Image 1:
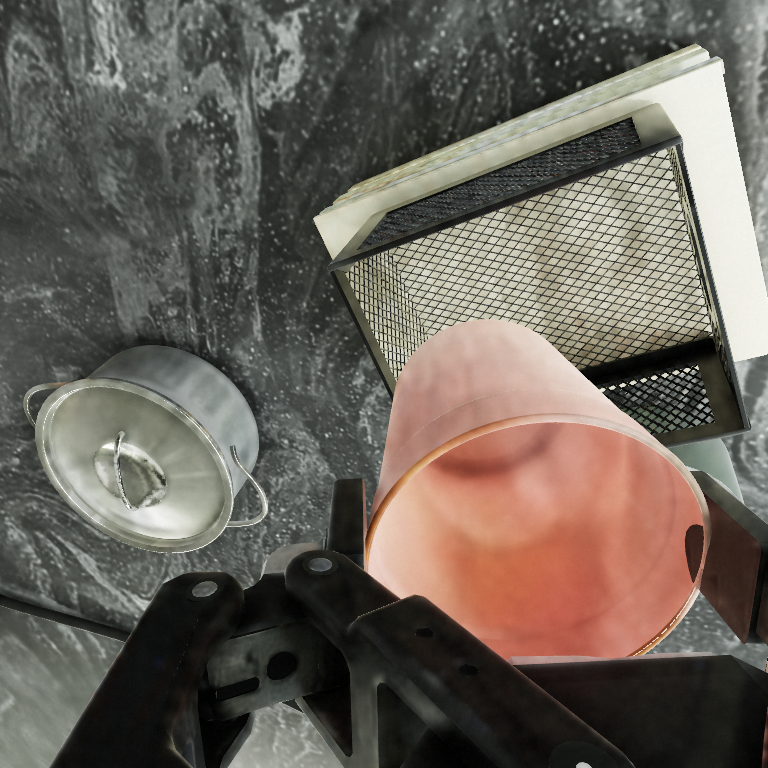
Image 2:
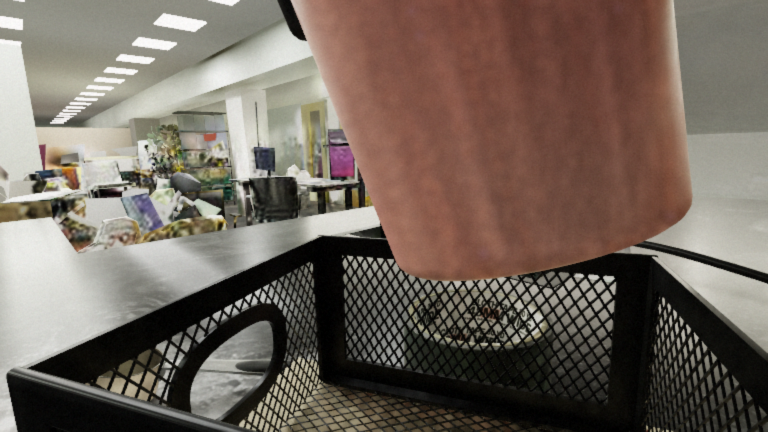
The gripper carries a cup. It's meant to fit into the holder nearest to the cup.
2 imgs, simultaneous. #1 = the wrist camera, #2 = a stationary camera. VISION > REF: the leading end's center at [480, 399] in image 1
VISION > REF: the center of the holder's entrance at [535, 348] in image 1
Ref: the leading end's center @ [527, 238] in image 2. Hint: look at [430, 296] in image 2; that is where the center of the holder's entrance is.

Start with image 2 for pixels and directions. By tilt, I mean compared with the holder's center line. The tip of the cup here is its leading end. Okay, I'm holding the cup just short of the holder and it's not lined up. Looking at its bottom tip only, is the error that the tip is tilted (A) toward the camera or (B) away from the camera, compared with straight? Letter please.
A

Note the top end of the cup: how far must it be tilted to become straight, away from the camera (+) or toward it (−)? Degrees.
-3°

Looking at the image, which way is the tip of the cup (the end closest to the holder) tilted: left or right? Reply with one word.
right

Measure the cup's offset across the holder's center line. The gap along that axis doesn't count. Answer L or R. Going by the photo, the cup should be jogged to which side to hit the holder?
L

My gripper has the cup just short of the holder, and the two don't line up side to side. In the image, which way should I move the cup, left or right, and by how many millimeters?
Left, 20.3 mm
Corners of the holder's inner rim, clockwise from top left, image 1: [332, 270], [676, 144], [746, 429], [438, 489]
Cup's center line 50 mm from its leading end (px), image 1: [509, 485]
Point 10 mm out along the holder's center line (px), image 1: [534, 362]
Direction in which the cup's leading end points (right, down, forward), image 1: [-0.02, -0.42, 0.91]
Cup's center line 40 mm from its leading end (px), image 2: [478, 54]
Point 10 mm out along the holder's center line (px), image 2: [430, 252]
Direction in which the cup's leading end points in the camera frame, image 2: [0.28, 0.96, 0.06]
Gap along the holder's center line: 1.29 cm
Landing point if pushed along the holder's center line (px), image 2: [525, 295]
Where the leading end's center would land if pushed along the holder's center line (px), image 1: [485, 379]

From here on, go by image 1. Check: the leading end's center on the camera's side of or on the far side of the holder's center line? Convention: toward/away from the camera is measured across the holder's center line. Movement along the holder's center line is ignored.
Far side
